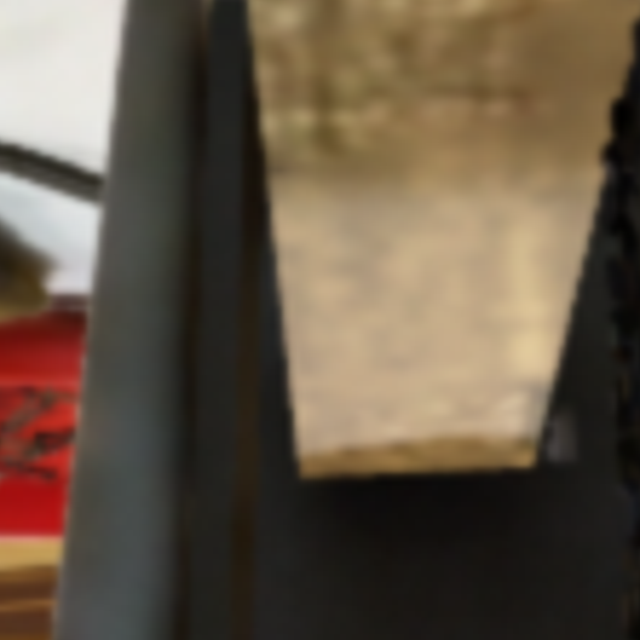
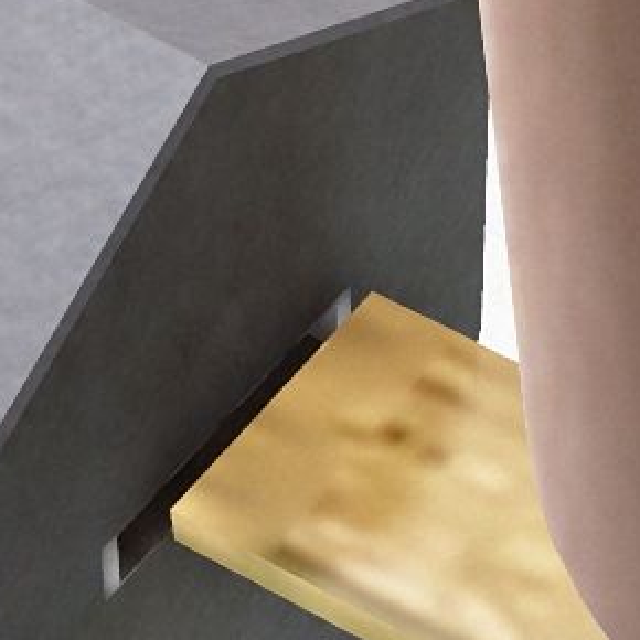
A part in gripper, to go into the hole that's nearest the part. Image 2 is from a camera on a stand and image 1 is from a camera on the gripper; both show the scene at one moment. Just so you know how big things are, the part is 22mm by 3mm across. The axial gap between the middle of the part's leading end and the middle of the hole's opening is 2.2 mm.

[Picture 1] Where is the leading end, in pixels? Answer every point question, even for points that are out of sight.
[416, 455]
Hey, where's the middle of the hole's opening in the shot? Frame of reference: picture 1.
[435, 437]
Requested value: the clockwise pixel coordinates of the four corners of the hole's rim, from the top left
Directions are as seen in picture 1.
[311, 416], [556, 409], [559, 458], [311, 466]
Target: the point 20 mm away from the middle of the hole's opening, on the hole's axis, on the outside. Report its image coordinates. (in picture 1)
[439, 365]
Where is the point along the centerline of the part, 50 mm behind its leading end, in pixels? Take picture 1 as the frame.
[427, 286]
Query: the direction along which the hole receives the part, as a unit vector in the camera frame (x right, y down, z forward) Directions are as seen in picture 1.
[-0.04, 0.54, 0.84]
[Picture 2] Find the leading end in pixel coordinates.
[274, 413]
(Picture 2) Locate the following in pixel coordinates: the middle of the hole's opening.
[229, 440]
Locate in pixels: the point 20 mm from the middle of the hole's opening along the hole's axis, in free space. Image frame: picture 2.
[485, 583]
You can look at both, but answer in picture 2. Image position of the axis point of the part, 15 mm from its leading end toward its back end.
[466, 511]
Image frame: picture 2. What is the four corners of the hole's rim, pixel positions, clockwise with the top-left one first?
[336, 301], [337, 349], [119, 583], [116, 536]
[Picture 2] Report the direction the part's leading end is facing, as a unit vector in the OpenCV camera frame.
[-0.79, -0.42, 0.44]
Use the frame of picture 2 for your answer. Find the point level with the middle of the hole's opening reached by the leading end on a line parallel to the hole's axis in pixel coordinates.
[246, 398]
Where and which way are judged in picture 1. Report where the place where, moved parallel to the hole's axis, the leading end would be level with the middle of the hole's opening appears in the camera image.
[415, 462]
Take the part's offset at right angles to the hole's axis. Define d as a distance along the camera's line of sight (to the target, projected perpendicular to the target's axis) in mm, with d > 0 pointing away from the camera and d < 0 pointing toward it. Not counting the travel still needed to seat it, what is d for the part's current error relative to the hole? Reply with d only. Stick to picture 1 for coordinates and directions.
-2.6
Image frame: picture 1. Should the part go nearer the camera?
No
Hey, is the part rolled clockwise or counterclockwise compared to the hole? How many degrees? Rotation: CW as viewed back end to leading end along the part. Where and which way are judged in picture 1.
Counterclockwise, 1°
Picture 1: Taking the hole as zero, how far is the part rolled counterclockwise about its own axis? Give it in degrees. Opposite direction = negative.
+1
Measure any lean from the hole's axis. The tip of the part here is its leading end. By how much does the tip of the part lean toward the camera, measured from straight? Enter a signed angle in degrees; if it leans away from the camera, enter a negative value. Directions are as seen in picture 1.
-3°
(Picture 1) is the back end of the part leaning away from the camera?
no
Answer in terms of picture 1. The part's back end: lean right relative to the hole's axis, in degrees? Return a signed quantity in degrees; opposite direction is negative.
0
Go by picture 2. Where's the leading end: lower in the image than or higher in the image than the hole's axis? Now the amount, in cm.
Higher, 0.29 cm
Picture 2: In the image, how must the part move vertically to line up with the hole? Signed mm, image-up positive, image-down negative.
-2.9 mm
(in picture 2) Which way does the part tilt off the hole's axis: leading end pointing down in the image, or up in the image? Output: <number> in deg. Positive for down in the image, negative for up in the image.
+2
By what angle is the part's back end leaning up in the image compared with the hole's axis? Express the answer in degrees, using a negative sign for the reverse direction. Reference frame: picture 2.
+2
